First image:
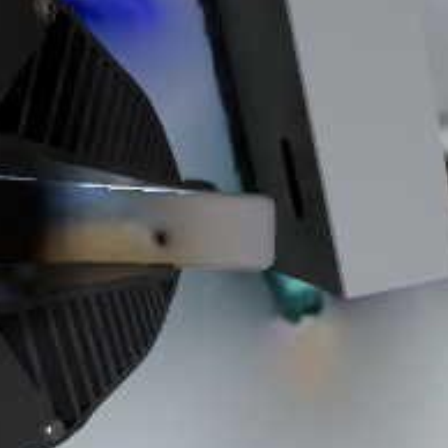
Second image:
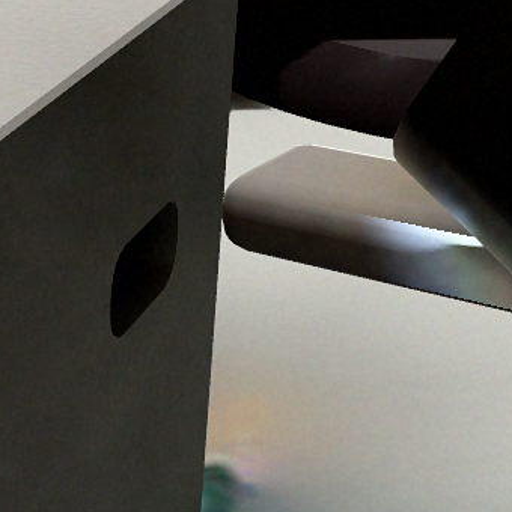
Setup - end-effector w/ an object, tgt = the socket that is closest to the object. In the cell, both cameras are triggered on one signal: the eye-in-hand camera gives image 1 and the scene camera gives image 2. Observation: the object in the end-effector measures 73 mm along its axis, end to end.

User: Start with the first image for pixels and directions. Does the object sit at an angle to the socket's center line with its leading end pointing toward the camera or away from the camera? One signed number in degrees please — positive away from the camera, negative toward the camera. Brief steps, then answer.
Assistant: If it were straight, the object would be seen about 80° from end-on
It's seen about 74° from end-on
Its back end leans 80 - 74 = 6° toward the camera, so its leading end points away from the camera
=> 6
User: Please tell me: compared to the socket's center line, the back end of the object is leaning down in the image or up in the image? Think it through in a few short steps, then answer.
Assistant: Leading end at (273, 233)
30 mm back along its center line: (114, 225)
If it were straight, that would be at (118, 260)
The difference has a component of 35.4 px up in the image
At about 5.38 px/mm, that's 35.4 / 5.38 = 6.6 mm
Its back end leans asin(6.6 / 30) = 13° that way, so its leading end points down in the image
=> up
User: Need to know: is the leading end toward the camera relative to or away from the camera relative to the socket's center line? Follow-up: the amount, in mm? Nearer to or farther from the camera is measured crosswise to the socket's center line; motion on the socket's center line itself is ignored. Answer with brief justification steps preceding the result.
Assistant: The first image: leading end at (273, 233), socket at (292, 178)
The second image: leading end at (253, 190), socket at (145, 268)
Let g be the gap along the axis, d the offset away from the first image's camera, and s the offset downward in the first image
s ≈ 10.3 mm
In the first image it looks 5.9 mm out along the axis: 0.98 g + 0.2 d - 0.01 s = 5.9
In the second image it looks -9.7 mm across the axis (down is positive): 0.87 d - 0.5 s = -9.7
Solving: g = 7.2 mm, d = -5.2 mm
=> toward, 5.2 mm
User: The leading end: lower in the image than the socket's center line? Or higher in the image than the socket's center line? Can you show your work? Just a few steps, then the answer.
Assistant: Leading end at (273, 233), socket at (292, 178)
Gap along the axis ≈ 7.1 mm
Pushed straight in, it lands at (307, 227)
Its miss has a component of 50.5 px down in the image
Scale that way ≈ 4.89 px/mm
Offset = 50.5 / 4.89 = 10.3 mm
=> lower
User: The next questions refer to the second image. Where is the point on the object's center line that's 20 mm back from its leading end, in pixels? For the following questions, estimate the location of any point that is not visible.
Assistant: (442, 229)
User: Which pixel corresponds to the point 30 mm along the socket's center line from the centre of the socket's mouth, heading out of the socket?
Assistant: (456, 335)
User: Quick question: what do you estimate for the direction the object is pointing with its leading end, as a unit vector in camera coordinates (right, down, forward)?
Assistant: [-0.75, -0.21, 0.63]
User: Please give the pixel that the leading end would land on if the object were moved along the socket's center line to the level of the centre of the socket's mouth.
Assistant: (185, 178)
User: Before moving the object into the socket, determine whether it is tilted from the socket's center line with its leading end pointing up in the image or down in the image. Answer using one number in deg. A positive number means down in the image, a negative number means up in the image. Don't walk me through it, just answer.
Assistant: -1
